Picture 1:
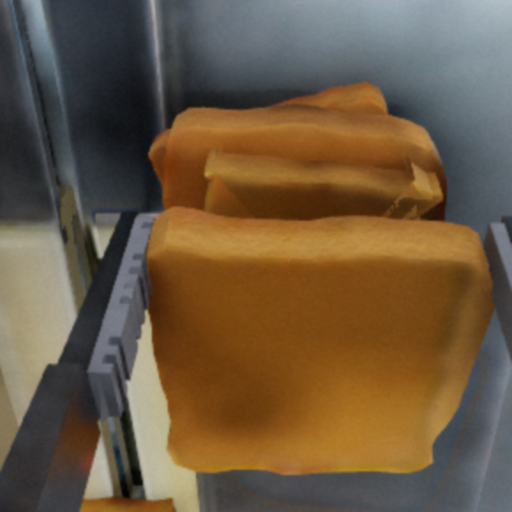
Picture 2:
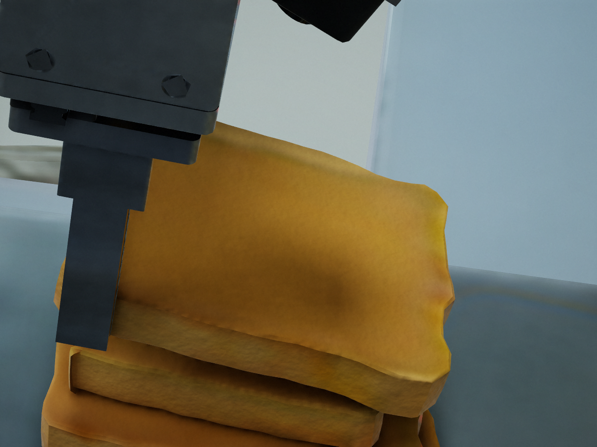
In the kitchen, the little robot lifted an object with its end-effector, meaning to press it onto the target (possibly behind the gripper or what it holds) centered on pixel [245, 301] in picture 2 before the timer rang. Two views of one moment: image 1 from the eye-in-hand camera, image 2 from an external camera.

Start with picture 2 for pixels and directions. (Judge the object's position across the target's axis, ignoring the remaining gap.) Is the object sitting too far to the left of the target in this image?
No

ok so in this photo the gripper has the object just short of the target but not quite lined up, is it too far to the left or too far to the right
too far to the right

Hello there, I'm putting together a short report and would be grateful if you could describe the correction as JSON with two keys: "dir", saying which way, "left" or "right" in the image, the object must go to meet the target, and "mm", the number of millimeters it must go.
{"dir": "left", "mm": 4}

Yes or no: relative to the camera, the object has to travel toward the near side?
No

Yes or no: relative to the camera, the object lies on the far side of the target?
No

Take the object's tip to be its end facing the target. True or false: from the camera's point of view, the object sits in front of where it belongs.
True

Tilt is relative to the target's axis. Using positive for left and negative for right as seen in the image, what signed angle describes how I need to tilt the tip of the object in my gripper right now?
-9.3°

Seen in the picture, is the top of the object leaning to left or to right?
right
